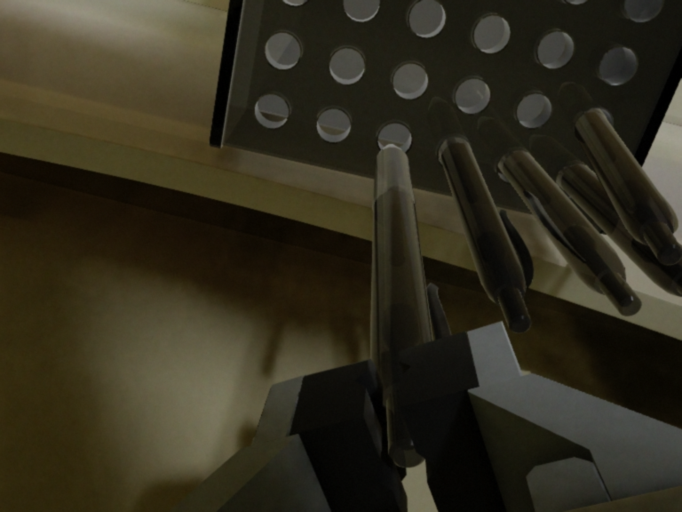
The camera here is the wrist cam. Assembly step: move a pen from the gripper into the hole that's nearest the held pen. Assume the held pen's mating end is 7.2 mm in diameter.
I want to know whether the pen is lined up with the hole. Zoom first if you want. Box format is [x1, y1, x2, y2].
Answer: [360, 90, 460, 190]
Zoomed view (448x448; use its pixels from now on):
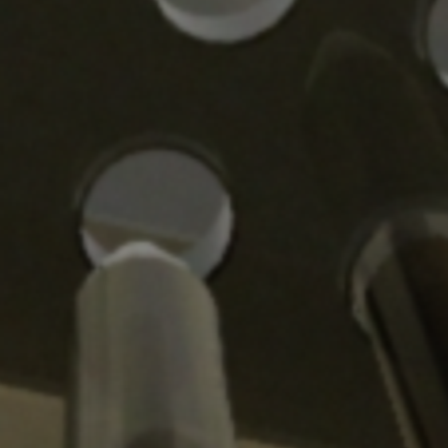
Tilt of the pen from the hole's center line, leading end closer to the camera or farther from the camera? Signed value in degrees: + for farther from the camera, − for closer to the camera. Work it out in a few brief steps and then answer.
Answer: Leading end at (139, 263)
30 mm back along its center line: (146, 394)
If it were straight, that would be at (158, 401)
The difference has a component of 9.0 px closer to the camera
At about 14.85 px/mm, that's 9.0 / 14.85 = 0.6 mm
Its back end leans asin(0.6 / 30) = 1° that way, so its leading end points farther from the camera
Answer: 1
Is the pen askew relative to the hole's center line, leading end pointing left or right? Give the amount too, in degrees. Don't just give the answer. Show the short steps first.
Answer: Leading end at (139, 263)
30 mm back along its center line: (146, 394)
If it were straight, that would be at (158, 401)
The difference has a component of 11.4 px left
At about 15.77 px/mm, that's 11.4 / 15.77 = 0.7 mm
Its back end leans asin(0.7 / 30) = 1° that way, so its leading end points right
Answer: 1° right
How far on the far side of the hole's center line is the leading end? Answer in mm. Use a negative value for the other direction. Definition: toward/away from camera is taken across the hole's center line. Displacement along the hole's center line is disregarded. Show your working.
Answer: Leading end at (139, 263), hole at (156, 224)
Gap along the axis ≈ 2.0 mm
Pushed straight in, it lands at (138, 255)
Its miss has a component of 27.4 px farther from the camera
Scale that way ≈ 13.22 px/mm
Offset = 27.4 / 13.22 = 2.1 mm
Answer: 2.1
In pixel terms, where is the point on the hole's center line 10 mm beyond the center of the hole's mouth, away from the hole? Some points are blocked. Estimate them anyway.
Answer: (163, 264)
